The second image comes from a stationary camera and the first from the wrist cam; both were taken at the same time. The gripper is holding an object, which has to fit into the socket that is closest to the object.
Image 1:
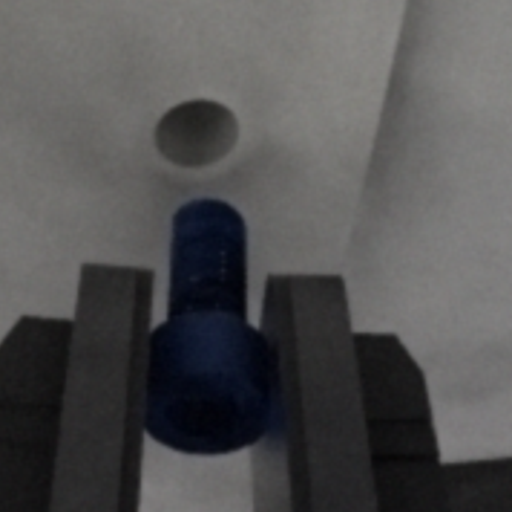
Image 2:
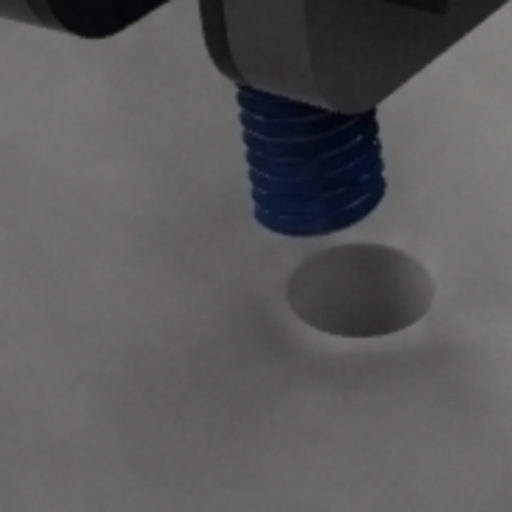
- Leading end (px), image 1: (209, 224)
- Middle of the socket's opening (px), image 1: (197, 135)
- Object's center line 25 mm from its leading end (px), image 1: (205, 404)
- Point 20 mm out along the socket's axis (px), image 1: (222, 259)
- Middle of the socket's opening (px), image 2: (361, 286)
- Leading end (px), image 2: (321, 203)
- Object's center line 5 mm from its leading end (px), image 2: (310, 128)
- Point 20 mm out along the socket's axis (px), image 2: (364, 9)
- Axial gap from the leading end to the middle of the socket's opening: 9.3 mm
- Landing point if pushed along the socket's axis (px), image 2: (321, 330)
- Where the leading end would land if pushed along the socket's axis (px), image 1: (198, 169)
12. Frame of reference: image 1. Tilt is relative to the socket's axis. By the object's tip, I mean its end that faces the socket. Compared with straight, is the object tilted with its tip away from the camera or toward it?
It's tilted with its tip away from the camera.
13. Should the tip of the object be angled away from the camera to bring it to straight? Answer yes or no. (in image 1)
no
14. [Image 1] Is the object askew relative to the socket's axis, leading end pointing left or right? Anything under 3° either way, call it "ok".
Right
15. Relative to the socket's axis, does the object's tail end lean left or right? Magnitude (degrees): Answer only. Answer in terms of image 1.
Left, 8°
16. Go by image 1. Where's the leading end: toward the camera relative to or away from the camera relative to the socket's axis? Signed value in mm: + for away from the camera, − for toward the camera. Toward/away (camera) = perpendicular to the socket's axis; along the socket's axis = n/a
4.8
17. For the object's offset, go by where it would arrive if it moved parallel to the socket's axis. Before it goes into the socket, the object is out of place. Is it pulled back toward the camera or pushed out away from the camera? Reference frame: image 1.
Pushed out
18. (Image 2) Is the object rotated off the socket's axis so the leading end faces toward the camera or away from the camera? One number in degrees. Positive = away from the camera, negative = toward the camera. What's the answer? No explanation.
-5
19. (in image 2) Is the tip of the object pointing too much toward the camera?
Yes
